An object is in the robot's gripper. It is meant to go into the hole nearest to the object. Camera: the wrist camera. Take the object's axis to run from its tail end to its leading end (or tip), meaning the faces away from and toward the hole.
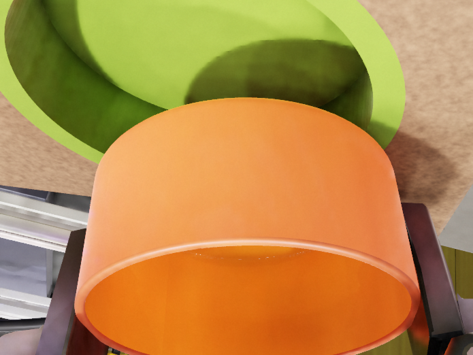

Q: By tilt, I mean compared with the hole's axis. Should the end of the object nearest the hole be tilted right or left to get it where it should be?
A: right
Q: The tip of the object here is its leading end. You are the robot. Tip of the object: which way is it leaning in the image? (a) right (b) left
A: b
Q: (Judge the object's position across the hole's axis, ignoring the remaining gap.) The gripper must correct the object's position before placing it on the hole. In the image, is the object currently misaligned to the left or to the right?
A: To the right
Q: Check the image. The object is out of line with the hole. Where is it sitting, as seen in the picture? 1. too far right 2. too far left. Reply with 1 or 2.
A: 1
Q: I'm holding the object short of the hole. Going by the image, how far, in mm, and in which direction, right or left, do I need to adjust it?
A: 16.4 mm, left
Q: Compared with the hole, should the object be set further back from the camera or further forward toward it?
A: Further forward
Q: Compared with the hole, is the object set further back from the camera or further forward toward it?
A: Further back
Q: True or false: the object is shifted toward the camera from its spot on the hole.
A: False
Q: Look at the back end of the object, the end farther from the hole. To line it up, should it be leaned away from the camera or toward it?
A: Away
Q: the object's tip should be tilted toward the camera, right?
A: yes
